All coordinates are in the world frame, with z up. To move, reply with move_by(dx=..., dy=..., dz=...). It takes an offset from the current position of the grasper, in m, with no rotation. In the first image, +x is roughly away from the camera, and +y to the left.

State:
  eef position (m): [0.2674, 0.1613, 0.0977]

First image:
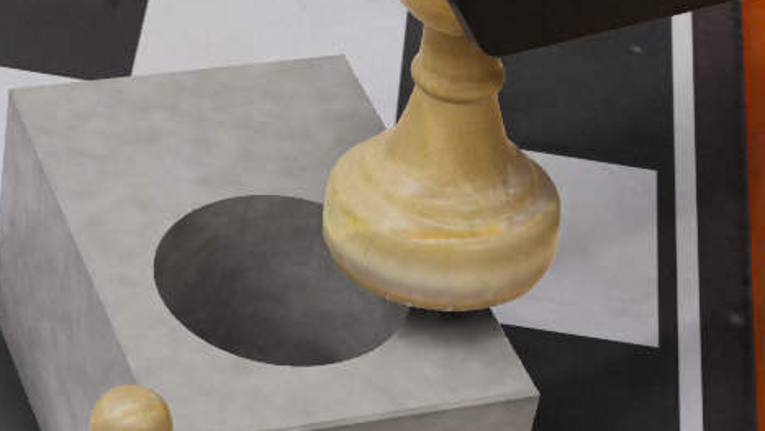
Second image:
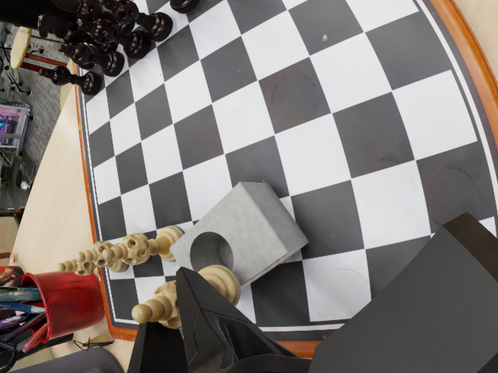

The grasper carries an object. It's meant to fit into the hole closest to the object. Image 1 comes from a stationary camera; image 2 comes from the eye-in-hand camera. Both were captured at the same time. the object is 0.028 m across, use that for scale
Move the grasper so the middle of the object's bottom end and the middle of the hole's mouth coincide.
move_by(dx=-0.0045, dy=0.0179, dz=-0.0037)
